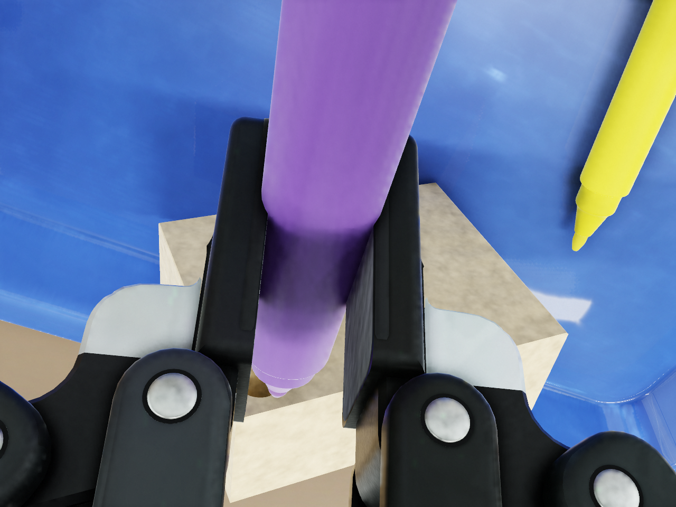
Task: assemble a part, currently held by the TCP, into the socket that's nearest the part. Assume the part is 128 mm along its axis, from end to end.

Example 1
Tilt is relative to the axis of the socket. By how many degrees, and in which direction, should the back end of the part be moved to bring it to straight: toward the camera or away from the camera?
18.6°, away from the camera
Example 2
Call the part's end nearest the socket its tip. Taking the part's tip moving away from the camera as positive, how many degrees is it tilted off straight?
18.6°
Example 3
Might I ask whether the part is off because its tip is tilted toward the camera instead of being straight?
No
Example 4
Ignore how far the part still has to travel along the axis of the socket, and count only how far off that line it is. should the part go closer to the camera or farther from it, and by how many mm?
farther from the camera, 6.5 mm
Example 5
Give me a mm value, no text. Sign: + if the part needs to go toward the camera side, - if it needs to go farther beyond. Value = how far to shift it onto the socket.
-6.5
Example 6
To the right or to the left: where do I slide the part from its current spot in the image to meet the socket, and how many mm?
To the left, 4.1 mm
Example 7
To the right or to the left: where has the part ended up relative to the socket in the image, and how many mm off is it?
To the right, 4.1 mm
